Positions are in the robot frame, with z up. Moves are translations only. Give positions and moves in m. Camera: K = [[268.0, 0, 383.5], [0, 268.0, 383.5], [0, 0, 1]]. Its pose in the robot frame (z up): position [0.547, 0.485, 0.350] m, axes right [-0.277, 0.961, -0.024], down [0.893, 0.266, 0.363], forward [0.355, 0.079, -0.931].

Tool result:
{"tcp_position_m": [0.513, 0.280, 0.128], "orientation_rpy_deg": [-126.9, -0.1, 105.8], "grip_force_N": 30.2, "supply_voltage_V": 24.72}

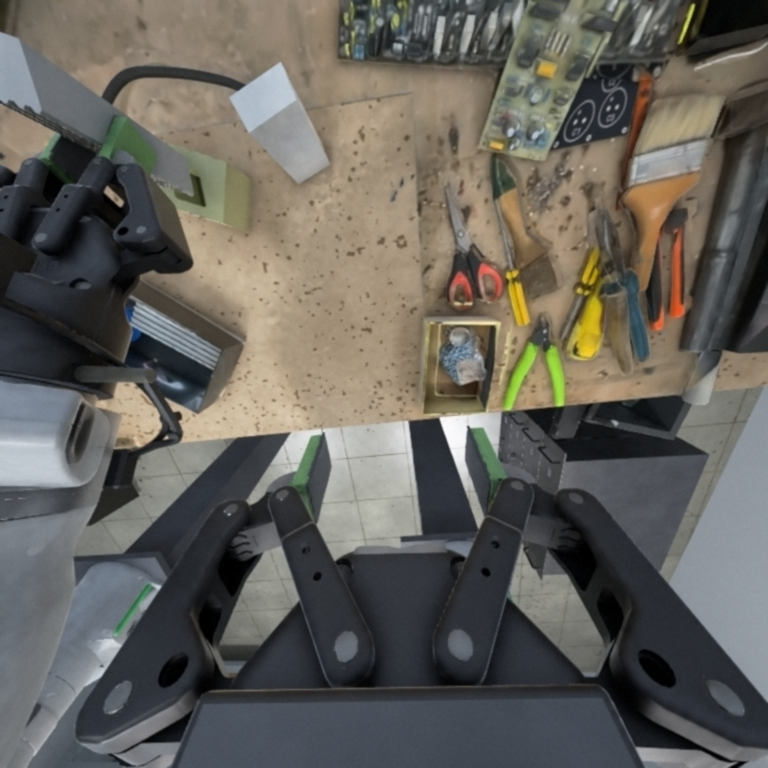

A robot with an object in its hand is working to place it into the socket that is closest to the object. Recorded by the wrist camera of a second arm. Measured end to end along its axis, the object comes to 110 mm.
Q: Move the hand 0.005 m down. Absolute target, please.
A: [0.513, 0.280, 0.123]
